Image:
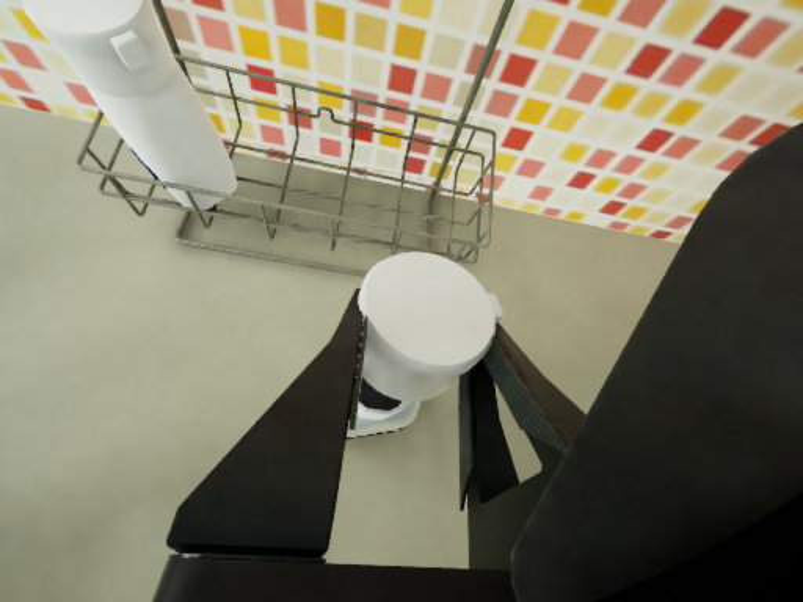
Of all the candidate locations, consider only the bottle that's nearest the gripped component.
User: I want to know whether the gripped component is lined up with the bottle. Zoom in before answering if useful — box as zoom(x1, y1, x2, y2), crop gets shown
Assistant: zoom(280, 280, 470, 470)
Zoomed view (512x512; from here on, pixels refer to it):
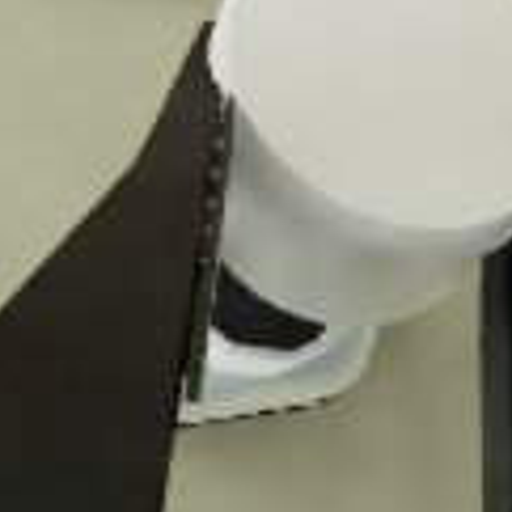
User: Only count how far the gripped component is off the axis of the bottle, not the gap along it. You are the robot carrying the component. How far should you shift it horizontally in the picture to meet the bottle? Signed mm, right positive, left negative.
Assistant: -6 mm
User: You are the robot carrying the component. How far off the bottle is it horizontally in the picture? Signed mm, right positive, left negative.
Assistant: +6 mm
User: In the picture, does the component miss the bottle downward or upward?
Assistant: It misses upward in the picture.
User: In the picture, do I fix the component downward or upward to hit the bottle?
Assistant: Fix it downward in the picture.
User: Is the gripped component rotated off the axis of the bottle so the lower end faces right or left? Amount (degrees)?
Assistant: Left, 4.0°
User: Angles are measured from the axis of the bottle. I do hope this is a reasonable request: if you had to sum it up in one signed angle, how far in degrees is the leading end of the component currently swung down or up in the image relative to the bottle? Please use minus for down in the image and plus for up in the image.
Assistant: -11.4°
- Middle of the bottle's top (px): [274, 239]
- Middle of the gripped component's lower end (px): [338, 181]
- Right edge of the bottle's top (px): [388, 244]
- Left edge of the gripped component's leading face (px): [188, 168]
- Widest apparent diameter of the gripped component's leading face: 302 px
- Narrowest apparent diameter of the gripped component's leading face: 259 px
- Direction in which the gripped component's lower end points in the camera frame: [-0.25, 0.56, 0.79]
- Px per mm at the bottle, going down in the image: 6.3
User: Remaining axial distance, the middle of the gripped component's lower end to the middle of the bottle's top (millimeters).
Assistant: Unclear from nearly end-on: roughly 11 to 27 mm. A side view would help.
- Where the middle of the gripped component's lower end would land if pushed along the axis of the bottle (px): [315, 213]
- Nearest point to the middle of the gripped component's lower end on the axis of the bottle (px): [293, 209]
